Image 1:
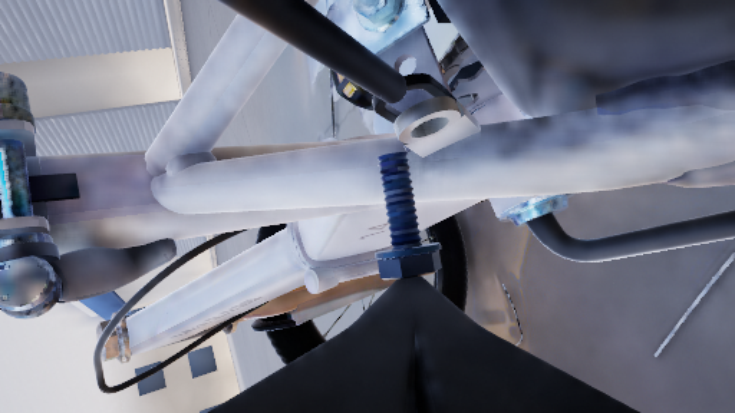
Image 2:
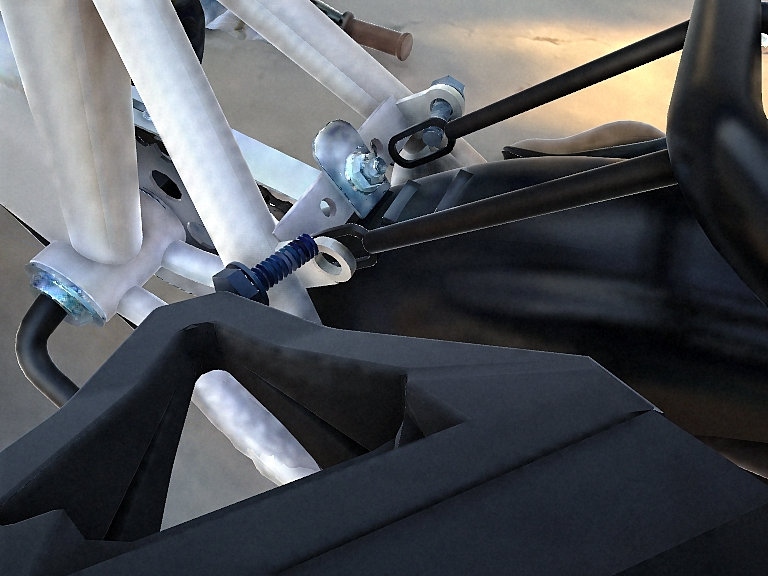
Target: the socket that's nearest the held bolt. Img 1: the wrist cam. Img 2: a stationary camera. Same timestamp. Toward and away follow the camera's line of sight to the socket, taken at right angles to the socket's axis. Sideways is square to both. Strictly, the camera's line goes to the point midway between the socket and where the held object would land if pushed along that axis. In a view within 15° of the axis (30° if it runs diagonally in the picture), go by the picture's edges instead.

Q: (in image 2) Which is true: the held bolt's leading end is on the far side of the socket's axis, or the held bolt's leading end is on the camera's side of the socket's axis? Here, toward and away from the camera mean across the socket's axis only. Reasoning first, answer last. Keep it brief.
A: Image 2: leading end at (309, 245), socket at (328, 263)
Image 1: leading end at (392, 155), socket at (429, 127)
Let g be the gap along the axis, d the offset away from image 2's camera, and s the offset to the right in image 2
s ≈ -5.9 mm
In image 2 it looks -0.9 mm out along the axis: 0.84 g + 0.54 d + 0.02 s = -0.9
In image 1 it looks -8.1 mm across the axis (right is positive): 0.61 d + 0.79 s = -8.1
Solving: g = 2.7 mm, d = -5.6 mm
Answer: camera's side
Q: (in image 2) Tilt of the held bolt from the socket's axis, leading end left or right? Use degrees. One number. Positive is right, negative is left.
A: 14
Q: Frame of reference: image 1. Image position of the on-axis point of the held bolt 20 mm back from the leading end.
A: (409, 264)
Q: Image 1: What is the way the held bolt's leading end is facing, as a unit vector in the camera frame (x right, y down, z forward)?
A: [-0.15, -0.99, 0.06]
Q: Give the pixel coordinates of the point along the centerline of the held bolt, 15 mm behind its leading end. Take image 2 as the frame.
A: (256, 281)
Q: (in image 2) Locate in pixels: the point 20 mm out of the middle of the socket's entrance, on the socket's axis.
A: (280, 328)
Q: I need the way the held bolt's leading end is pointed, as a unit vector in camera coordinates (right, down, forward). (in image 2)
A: [0.63, -0.53, 0.57]
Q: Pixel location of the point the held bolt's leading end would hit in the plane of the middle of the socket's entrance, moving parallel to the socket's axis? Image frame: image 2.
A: (315, 237)
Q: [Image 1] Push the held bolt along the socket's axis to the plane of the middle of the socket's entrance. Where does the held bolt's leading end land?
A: (387, 142)
